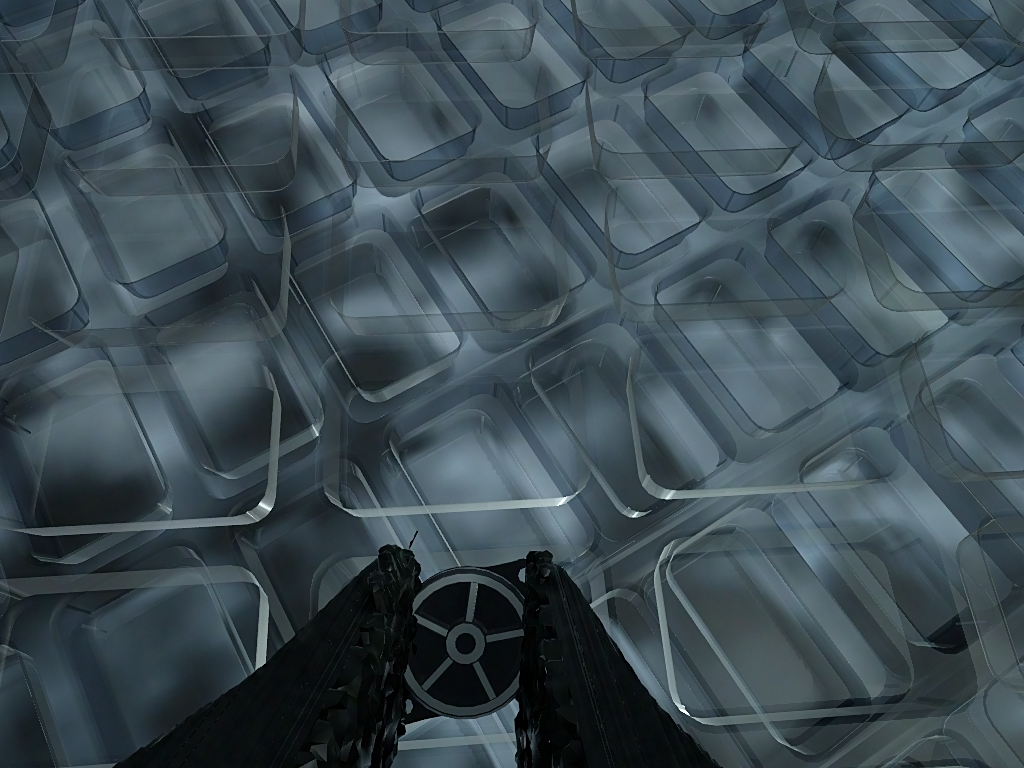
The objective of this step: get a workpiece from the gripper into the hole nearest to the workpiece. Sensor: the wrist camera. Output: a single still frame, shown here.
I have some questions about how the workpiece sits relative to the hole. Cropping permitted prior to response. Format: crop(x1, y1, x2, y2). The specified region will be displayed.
crop(220, 198, 790, 768)
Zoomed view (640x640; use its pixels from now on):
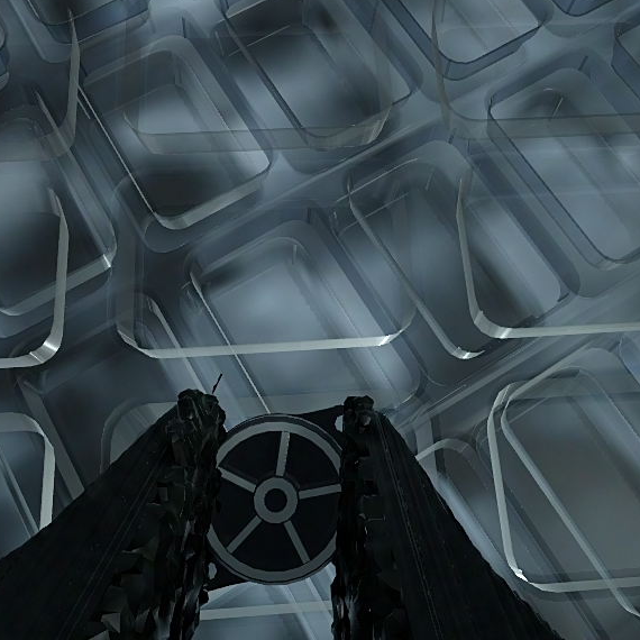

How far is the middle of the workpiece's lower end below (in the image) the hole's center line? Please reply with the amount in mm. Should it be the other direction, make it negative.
-0.4

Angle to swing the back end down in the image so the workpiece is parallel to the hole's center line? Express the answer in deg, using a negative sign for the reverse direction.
-12

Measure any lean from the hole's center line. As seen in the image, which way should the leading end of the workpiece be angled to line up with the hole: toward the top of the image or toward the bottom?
bottom

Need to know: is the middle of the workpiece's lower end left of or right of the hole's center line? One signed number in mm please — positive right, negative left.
0.4
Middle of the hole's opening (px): (275,498)
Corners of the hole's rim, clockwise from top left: (108,402), (429,382), (455,602), (99,630)
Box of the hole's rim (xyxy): [99, 382, 455, 630]
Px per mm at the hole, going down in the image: 8.4
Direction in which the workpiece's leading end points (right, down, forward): [-0.03, 0.21, 0.98]
